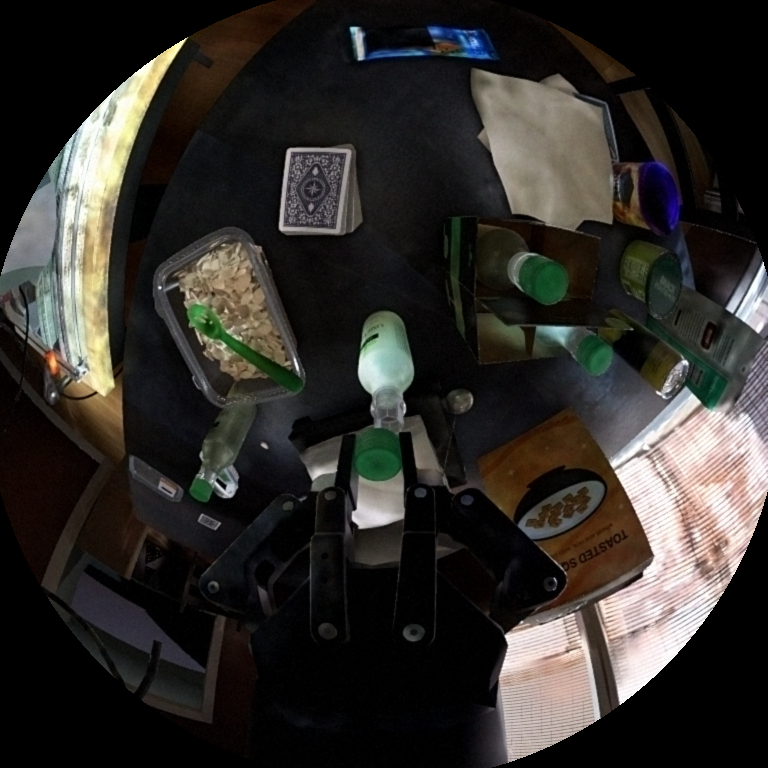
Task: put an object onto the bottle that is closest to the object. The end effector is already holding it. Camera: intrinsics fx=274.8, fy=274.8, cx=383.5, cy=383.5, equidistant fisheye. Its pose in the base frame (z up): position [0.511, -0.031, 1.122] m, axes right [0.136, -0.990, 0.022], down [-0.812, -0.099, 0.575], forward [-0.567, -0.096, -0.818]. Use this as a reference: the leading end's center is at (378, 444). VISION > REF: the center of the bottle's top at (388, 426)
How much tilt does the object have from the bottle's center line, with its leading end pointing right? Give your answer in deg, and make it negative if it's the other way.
+1
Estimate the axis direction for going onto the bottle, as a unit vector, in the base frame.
[0.00, 0.00, -1.00]
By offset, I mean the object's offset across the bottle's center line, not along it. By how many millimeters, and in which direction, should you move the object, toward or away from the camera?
12.9 mm away from the camera
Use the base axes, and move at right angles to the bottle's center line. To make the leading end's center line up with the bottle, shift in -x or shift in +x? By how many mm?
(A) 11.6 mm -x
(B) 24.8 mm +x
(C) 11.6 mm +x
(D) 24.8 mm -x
A
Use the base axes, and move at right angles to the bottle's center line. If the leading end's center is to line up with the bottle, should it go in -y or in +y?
-y
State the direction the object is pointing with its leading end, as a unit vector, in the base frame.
[-0.16, -0.04, -0.99]
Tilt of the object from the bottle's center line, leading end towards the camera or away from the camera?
Away
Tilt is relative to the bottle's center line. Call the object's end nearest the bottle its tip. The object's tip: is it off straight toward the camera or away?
Away, by 9°.
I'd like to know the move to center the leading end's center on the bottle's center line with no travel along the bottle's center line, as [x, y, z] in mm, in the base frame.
[-11.6, -8.9, 0.0]
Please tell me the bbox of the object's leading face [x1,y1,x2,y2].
[356, 426, 400, 460]
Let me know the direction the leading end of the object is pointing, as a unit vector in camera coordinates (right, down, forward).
[-0.01, -0.43, 0.90]
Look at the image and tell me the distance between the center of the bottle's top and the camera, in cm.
18.4 cm
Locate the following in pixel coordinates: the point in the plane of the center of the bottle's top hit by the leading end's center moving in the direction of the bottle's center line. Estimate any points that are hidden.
(377, 412)
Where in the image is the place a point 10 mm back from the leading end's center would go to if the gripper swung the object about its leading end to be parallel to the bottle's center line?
(378, 458)
